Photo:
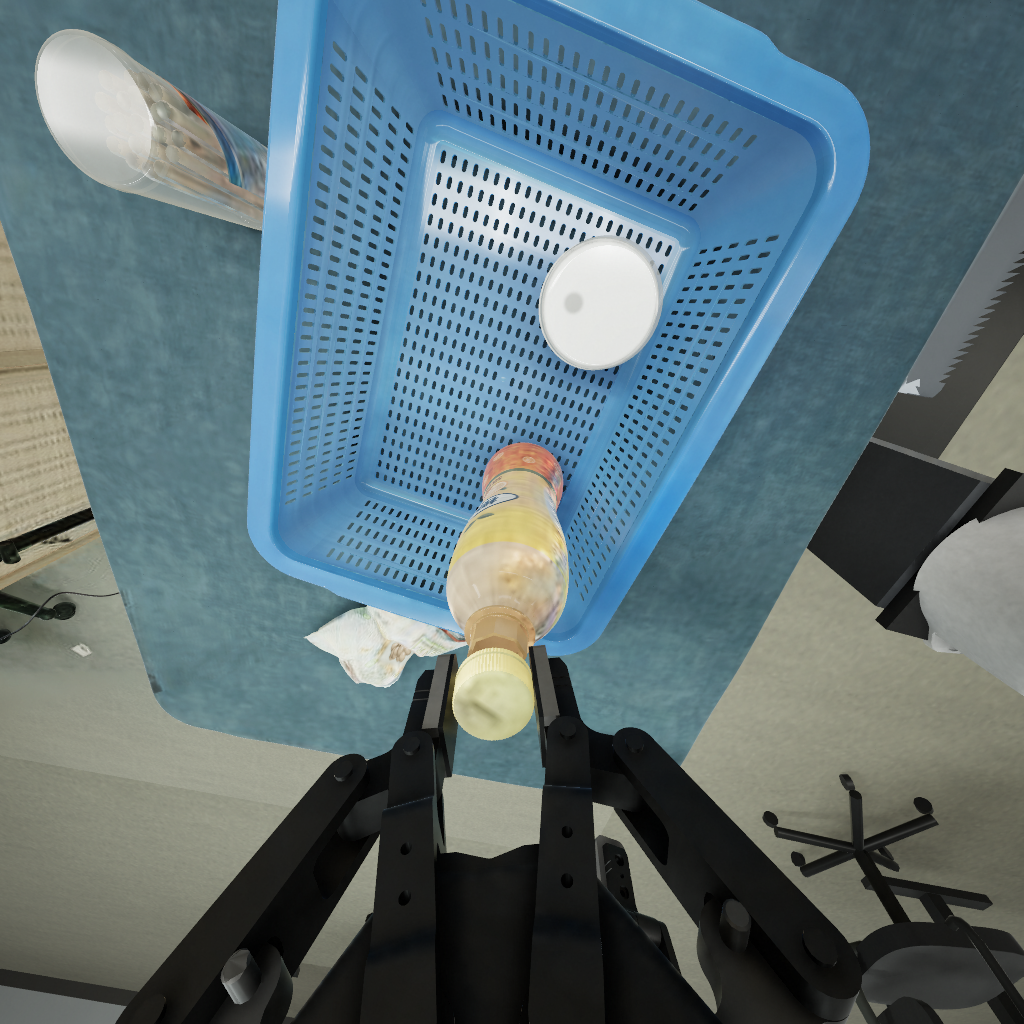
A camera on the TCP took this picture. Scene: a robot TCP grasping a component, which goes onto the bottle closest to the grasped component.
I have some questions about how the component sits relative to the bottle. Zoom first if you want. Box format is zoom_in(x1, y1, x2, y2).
zoom_in(400, 610, 540, 750)
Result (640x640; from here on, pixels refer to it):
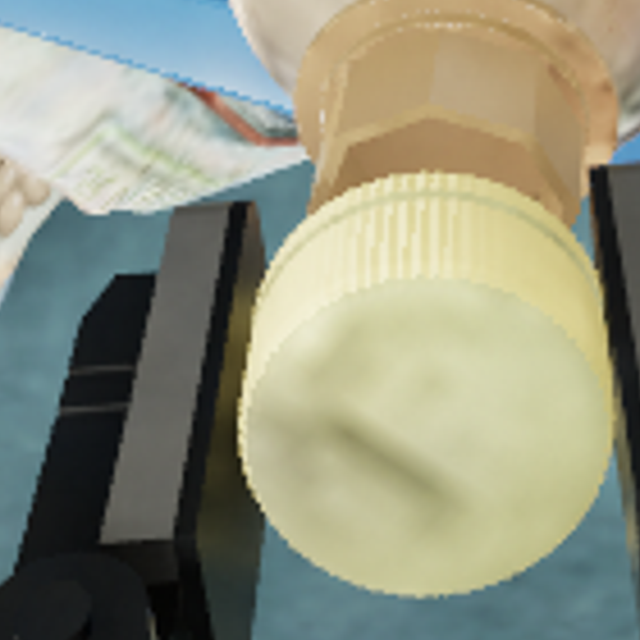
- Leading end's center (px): [431, 332]
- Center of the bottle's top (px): [441, 211]
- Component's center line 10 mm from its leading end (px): [430, 409]
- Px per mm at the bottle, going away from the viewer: 8.2
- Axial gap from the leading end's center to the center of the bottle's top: 12.0 mm
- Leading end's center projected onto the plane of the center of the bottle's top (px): [444, 225]
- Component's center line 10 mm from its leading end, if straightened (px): [418, 432]

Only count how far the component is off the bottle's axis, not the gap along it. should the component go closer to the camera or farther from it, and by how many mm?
closer to the camera, 1.8 mm

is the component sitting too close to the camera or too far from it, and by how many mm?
too far from the camera, 1.8 mm

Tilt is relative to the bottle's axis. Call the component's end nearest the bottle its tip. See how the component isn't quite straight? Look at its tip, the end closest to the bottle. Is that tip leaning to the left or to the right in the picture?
Left

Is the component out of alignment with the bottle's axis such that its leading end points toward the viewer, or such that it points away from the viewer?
Away

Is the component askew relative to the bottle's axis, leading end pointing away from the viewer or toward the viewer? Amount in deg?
Away, 14°
